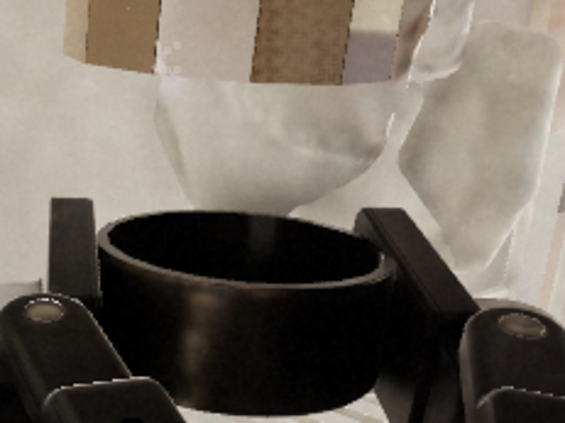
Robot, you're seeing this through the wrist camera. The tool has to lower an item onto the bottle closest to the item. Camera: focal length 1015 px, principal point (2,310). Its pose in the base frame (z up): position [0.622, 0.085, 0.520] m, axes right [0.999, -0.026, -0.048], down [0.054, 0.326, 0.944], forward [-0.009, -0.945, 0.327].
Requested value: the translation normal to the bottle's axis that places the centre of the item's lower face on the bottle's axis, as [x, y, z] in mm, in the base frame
[-9.9, 21.7, 0.0]
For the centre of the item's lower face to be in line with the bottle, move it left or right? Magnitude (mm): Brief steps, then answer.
Leading end at (242,243), bottle at (224,64)
Gap along the axis ≈ 27.6 mm
Pushed straight on, it lands at (266,53)
Its miss has a component of 40.5 px right
Scale that way ≈ 7.84 px/mm
Offset = 40.5 / 7.84 = 5.2 mm
Answer: Left, 5.2 mm
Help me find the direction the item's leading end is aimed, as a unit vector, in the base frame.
[-0.02, 0.00, -1.00]
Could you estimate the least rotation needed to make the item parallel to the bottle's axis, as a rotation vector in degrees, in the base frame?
[0, -1, 0]
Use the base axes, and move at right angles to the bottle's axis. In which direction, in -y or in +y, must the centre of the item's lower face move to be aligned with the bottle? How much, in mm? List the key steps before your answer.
Move right ≈ -5.2 mm, along [0.98, 0.21, 0.00]
Move away from the camera ≈ -23.3 mm, along [0.21, -0.98, 0.00]
y: -5.2 × 0.21 + -23.3 × -0.98 = 21.7 mm
Answer: +y, 21.7 mm
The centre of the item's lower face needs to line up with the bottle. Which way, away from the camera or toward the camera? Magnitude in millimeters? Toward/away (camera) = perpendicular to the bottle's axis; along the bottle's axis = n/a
Can't tell exactly from this view: somewhere between 28.0 mm toward and 14.0 mm toward. A closer look or another angle would help.
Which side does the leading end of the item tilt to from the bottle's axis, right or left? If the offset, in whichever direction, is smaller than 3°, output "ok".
ok
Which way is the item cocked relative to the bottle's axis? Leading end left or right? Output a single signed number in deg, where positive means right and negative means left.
-1
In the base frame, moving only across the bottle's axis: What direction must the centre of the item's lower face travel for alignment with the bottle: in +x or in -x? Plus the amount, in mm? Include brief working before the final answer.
Move right ≈ -5.2 mm, along [0.98, 0.21, 0.00]
Move away from the camera ≈ -23.3 mm, along [0.21, -0.98, 0.00]
x: -5.2 × 0.98 + -23.3 × 0.21 = -10.0 mm
Answer: -x, 10.0 mm
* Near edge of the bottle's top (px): (218,80)
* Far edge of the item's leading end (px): (244,210)
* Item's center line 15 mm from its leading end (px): (231,337)
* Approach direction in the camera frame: [0.05, -0.94, -0.33]
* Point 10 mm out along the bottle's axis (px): (214,147)
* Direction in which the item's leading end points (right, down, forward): [0.03, -0.94, -0.33]
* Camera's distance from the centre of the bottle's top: 12.9 cm
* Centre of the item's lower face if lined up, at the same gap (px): (198,283)
